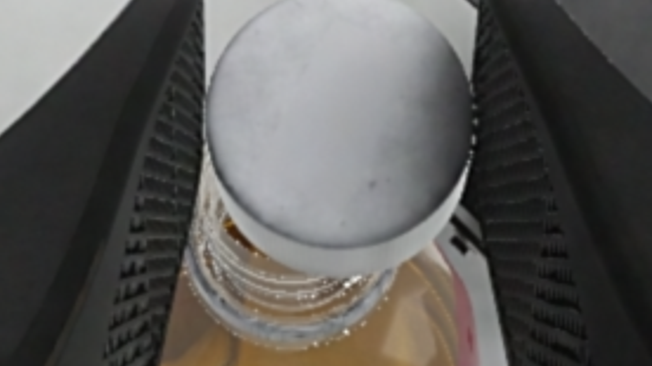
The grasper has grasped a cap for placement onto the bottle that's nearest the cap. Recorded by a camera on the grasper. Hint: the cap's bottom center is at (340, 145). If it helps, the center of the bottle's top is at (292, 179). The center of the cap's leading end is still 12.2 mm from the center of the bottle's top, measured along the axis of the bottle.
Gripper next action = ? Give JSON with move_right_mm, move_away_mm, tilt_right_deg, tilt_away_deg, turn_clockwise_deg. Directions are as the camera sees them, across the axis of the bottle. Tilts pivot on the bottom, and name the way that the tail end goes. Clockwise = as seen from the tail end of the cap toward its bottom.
{"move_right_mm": -5.7, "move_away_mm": 1.8, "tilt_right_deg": 3, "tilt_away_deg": 9, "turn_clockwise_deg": 0}
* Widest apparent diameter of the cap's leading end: 254 px
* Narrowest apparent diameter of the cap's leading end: 247 px
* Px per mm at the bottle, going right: 7.8
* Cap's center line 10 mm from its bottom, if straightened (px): (343, 100)
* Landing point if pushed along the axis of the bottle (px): (335, 194)
